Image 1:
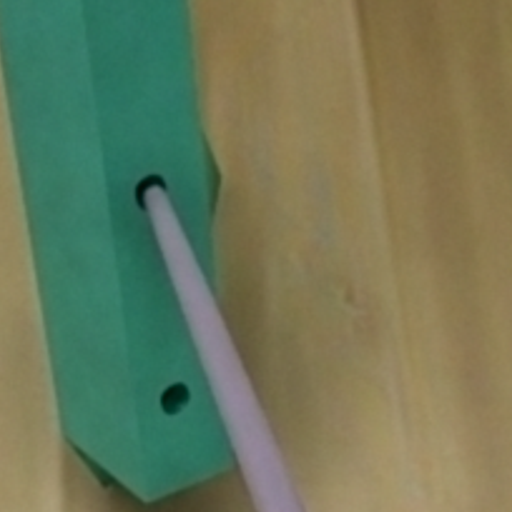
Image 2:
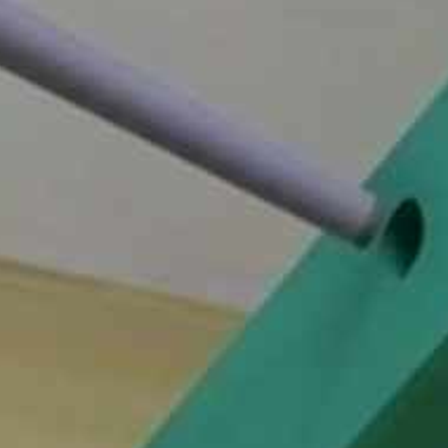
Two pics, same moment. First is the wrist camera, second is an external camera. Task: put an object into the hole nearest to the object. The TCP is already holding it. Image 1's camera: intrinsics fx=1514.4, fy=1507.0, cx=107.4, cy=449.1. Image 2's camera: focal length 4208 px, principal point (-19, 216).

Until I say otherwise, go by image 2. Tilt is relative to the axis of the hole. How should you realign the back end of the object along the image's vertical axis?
Tilt it down

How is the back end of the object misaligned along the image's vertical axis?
Tilted up

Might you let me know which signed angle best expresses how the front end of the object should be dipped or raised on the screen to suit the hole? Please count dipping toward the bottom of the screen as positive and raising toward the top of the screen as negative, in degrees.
-12°

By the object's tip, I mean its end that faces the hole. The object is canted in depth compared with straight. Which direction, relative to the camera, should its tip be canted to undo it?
Away from the camera
